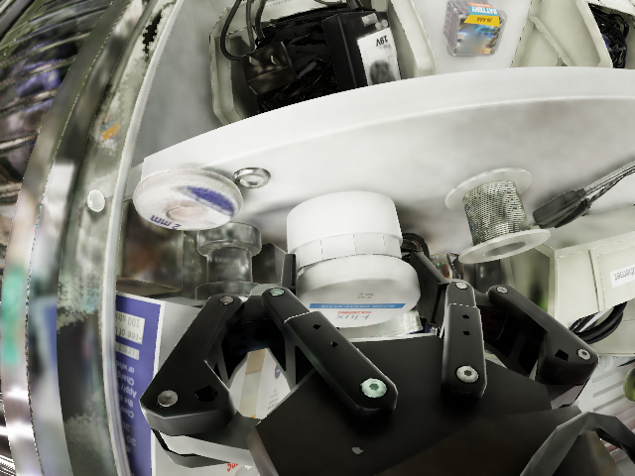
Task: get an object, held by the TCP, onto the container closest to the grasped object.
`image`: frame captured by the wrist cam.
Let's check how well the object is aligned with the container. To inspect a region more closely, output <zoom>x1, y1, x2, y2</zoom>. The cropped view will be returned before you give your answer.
<zoom>250, 200, 450, 400</zoom>
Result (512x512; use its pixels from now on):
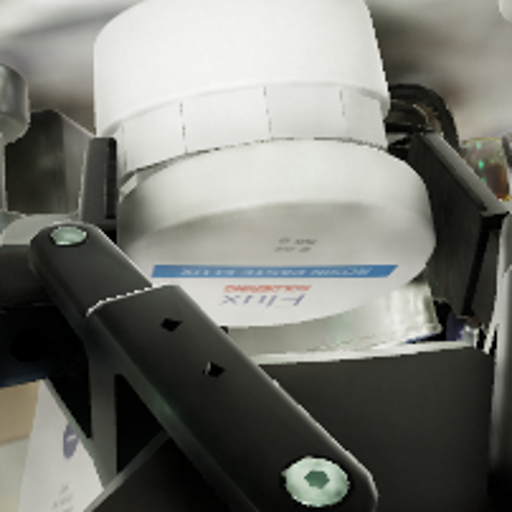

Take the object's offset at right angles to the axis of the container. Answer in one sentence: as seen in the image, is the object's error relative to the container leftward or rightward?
Its error is rightward.

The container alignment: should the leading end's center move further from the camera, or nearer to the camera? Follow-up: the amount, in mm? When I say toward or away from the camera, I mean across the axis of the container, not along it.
Can't tell exactly from this view: somewhere between 4.0 mm nearer and 7.0 mm further. I'd look again from closer, or from another side.

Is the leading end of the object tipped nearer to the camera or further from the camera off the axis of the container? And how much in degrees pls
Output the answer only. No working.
16 degrees further

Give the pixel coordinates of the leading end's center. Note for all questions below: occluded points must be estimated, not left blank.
(270,219)

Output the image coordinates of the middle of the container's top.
(251,177)

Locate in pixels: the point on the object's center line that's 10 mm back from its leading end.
(274,264)

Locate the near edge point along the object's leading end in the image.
(262,137)

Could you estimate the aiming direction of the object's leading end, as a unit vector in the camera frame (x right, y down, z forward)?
[-0.04, -0.82, 0.57]

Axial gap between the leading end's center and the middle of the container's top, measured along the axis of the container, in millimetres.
9.0 mm

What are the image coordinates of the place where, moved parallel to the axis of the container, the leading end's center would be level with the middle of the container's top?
(264,176)
